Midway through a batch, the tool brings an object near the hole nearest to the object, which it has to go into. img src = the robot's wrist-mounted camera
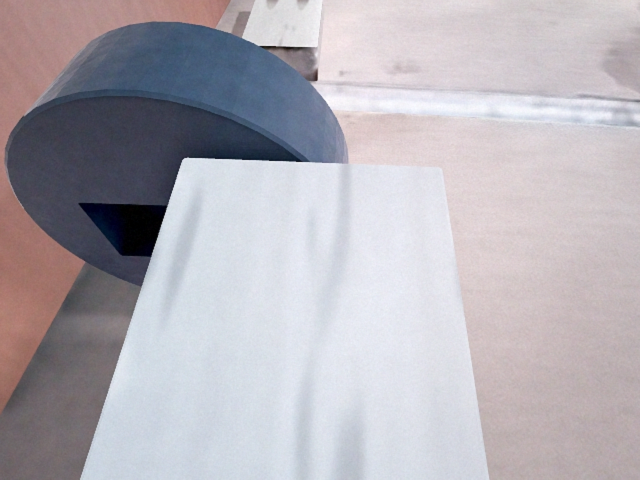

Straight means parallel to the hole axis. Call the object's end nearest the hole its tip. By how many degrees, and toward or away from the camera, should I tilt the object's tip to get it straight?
5 degrees, away from the camera.

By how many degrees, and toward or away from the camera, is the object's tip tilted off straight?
5 degrees, toward the camera.

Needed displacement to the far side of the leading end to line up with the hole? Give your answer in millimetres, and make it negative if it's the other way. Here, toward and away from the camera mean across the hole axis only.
+26.3

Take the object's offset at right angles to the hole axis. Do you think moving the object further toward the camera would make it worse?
Yes

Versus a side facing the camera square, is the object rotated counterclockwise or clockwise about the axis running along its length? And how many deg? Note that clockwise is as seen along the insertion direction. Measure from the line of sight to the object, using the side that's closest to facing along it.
counterclockwise, 4°

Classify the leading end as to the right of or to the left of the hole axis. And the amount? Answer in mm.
right, 22.6 mm

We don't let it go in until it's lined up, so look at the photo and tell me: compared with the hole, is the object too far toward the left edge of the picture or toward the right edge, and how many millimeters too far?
Toward the right edge, 22.6 mm

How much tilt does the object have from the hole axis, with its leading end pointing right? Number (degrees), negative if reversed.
-1

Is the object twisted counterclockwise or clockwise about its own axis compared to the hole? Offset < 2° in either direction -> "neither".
neither

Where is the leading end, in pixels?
[312, 197]

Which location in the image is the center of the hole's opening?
[191, 234]

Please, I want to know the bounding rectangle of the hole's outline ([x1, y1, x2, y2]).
[77, 202, 287, 262]

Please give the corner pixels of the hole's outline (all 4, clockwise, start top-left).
[77, 202], [279, 209], [287, 262], [120, 255]

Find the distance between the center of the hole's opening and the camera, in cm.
9.2 cm

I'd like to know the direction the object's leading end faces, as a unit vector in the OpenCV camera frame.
[0.05, -0.86, 0.50]

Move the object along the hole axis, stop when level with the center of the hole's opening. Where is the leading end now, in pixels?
[313, 184]

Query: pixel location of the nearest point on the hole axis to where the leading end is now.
[187, 247]
